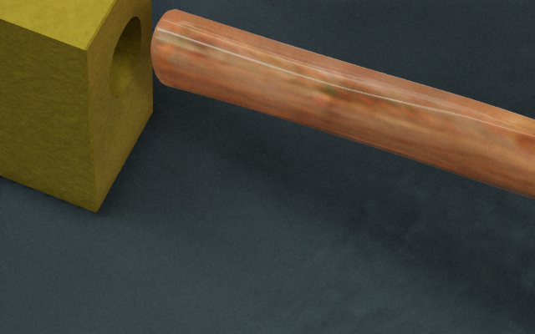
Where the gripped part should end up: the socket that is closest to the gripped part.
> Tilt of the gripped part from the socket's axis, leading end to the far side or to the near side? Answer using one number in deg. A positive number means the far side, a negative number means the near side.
12

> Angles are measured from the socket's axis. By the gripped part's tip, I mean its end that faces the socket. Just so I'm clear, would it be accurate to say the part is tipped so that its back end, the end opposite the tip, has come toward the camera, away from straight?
Yes

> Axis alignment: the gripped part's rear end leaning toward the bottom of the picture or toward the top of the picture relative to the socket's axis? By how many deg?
up, 3°

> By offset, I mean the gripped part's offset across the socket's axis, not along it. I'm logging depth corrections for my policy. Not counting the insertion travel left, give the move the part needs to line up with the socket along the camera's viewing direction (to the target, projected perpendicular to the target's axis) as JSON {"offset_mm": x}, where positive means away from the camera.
{"offset_mm": 4}

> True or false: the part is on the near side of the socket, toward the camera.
True
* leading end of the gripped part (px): (166, 46)
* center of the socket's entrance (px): (125, 57)
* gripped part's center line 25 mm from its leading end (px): (233, 66)
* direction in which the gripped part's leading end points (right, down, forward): [-0.88, -0.28, 0.38]
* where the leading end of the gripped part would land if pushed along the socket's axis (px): (131, 33)
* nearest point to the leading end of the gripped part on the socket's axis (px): (160, 70)
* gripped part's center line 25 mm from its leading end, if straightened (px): (236, 72)
